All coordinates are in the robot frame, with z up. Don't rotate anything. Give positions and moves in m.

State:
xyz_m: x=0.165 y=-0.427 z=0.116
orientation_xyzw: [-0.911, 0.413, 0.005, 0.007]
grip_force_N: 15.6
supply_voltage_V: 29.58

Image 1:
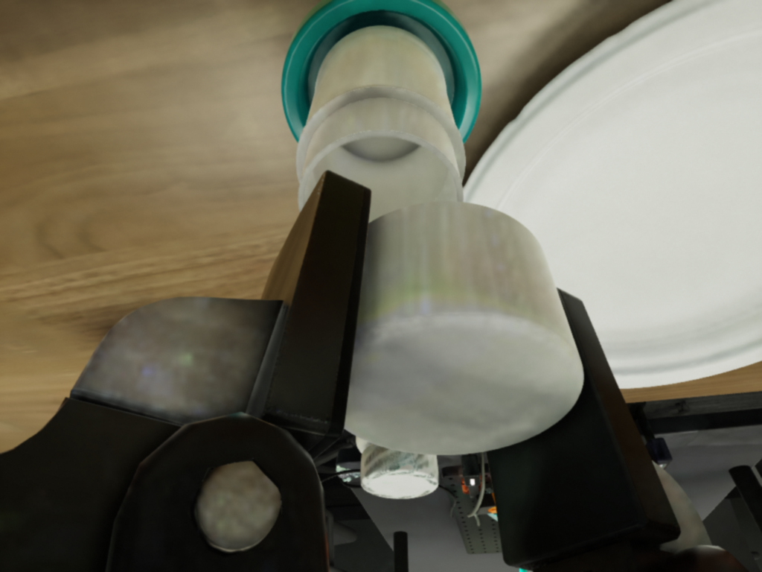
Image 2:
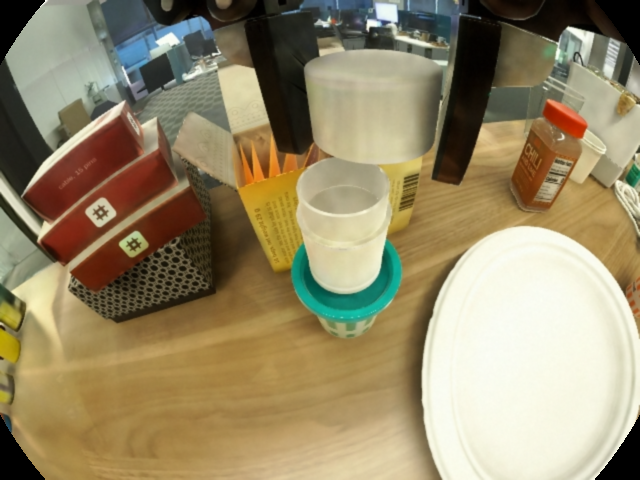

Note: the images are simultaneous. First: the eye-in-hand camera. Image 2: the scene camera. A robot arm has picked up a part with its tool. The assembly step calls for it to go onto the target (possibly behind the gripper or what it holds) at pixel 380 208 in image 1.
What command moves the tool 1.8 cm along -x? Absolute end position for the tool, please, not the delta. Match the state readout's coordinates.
x=0.147 y=-0.427 z=0.116

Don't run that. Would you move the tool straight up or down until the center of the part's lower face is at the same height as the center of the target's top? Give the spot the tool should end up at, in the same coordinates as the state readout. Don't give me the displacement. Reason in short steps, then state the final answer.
Now at x=0.165 y=-0.427 z=0.116
Move by x=0.000 y=0.000 z=-0.018
x: 0.165 + 0.000 = 0.165
y: -0.427 + 0.000 = -0.427
z: 0.116 - 0.018 = 0.098
So: x=0.165 y=-0.427 z=0.098
